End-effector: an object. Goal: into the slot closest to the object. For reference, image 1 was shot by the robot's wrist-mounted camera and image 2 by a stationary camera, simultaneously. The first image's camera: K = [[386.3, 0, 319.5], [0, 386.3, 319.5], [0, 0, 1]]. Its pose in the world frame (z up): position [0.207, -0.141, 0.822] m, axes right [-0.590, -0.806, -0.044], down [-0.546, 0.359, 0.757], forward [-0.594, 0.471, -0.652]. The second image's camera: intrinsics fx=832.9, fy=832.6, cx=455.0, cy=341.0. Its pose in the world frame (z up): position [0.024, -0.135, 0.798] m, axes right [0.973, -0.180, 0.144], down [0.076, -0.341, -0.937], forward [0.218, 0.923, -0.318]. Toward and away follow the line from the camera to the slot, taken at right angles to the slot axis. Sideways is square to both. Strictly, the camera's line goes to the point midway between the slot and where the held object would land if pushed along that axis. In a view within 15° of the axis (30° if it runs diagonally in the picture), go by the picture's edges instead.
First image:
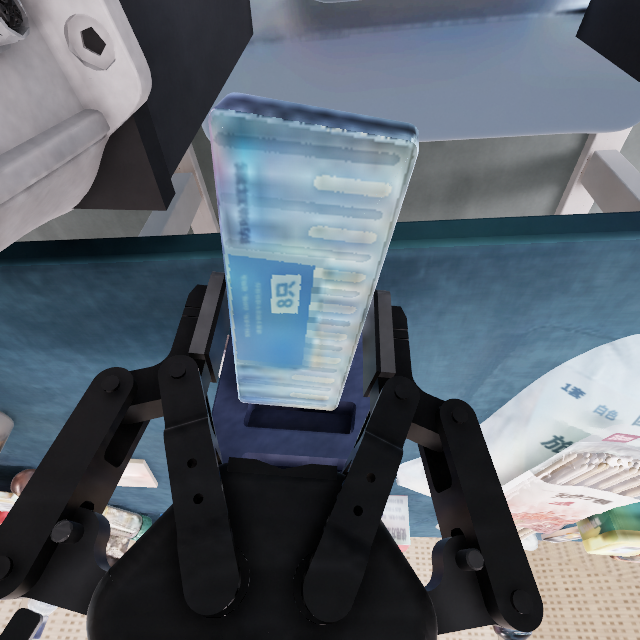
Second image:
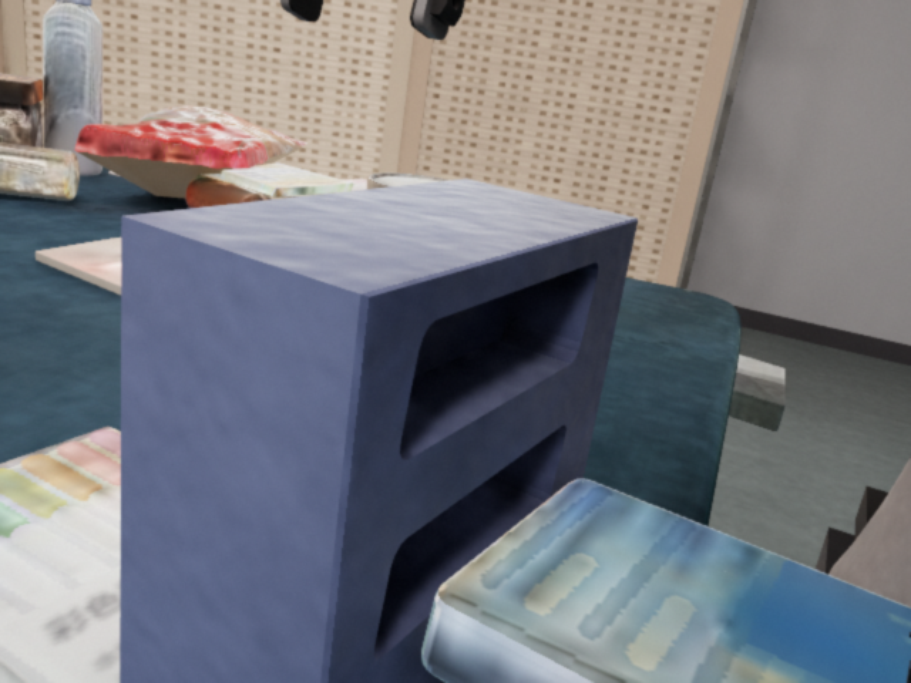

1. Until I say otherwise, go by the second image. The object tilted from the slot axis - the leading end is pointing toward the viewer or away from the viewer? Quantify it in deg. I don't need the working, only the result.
0°

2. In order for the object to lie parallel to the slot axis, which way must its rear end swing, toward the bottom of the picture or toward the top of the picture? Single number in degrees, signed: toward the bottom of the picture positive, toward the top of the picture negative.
-1

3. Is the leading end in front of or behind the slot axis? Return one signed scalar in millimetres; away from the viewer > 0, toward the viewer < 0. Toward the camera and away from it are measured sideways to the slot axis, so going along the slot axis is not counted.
+10.3

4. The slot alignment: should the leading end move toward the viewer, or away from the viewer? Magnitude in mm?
Toward, 10.3 mm
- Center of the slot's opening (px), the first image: [301, 413]
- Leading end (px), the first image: [291, 397]
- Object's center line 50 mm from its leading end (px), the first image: [297, 342]
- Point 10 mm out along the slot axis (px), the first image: [302, 404]
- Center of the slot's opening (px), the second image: [485, 525]
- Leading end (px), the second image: [501, 556]
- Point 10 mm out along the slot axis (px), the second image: [537, 548]
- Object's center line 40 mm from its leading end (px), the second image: [723, 662]
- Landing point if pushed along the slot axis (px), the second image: [495, 553]
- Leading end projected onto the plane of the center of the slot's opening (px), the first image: [290, 398]
